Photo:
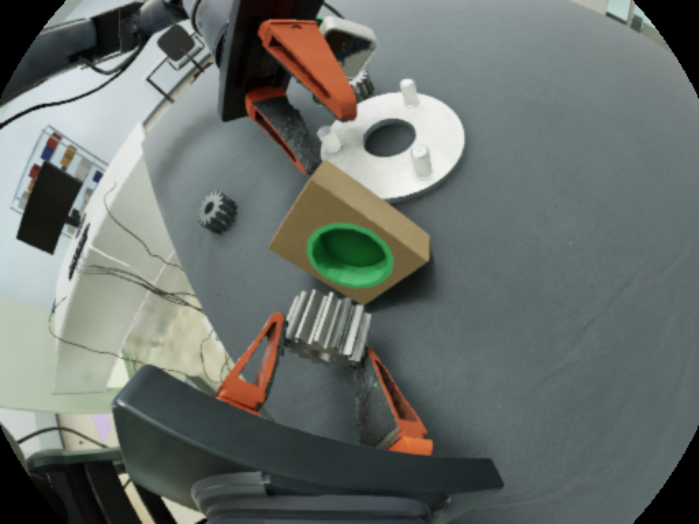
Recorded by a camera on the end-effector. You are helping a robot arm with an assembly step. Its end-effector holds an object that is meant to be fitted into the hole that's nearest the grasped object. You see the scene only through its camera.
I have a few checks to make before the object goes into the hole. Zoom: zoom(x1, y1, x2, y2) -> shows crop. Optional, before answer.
zoom(200, 150, 440, 390)
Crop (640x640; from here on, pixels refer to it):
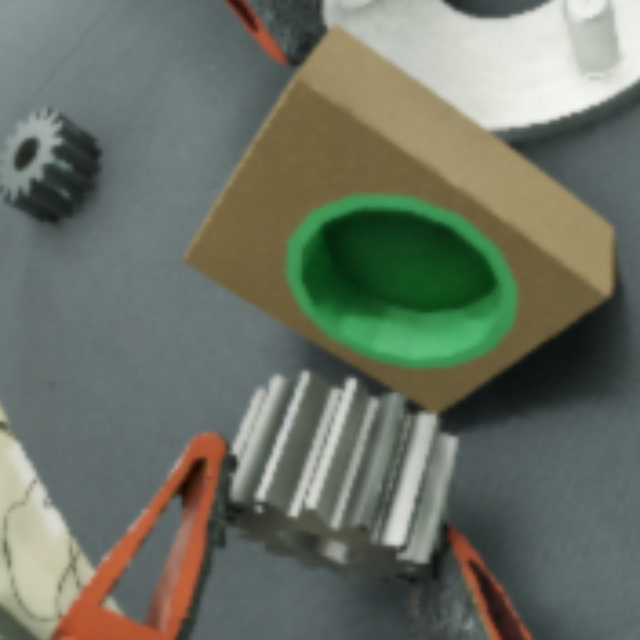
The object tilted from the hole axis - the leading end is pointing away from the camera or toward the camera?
toward
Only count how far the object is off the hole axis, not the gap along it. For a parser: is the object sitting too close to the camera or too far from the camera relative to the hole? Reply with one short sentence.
It is too far from the camera.
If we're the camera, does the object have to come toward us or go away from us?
toward us
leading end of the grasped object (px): (357, 429)
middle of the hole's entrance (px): (398, 290)
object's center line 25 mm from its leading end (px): (319, 546)
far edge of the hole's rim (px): (378, 351)
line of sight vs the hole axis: 46°
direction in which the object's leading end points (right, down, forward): [0.25, -0.78, 0.58]
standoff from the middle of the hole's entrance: 29.2 mm
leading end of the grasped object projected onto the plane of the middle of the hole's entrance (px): (391, 323)
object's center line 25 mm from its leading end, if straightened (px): (321, 540)
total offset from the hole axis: 11.0 mm
